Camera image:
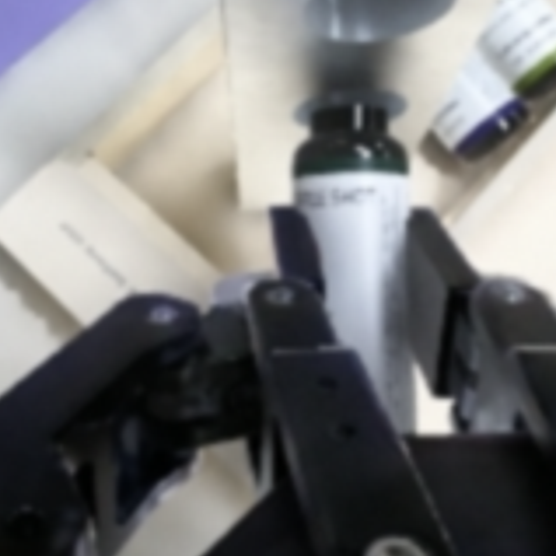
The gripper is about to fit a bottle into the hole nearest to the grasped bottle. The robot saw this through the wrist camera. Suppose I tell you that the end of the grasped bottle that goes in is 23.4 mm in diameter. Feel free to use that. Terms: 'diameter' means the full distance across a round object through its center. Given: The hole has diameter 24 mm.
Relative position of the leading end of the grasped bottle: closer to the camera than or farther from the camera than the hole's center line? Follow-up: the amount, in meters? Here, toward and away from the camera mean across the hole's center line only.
closer, 0.0034 m
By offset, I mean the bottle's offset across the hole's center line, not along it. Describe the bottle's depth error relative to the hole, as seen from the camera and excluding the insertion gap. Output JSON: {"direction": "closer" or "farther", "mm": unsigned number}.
{"direction": "closer", "mm": 3.4}
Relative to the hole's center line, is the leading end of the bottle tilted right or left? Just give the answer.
right
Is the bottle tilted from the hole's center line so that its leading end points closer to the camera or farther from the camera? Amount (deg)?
closer, 9 degrees
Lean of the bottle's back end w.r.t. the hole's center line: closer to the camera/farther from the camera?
farther
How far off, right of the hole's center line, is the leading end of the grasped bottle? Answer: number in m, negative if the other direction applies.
-0.0004
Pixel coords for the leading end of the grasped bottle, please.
[348, 113]
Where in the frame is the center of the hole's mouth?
[349, 111]
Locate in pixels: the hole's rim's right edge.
[408, 105]
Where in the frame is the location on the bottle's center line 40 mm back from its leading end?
[352, 308]
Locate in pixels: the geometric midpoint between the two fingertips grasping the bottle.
[345, 246]
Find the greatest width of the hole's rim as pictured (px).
116 px
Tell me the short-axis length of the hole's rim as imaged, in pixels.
41 px
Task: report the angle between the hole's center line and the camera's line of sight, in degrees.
69 degrees
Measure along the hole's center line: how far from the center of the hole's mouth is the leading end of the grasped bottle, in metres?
0.0017 m
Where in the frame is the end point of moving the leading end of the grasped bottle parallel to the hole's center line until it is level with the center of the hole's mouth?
[347, 105]
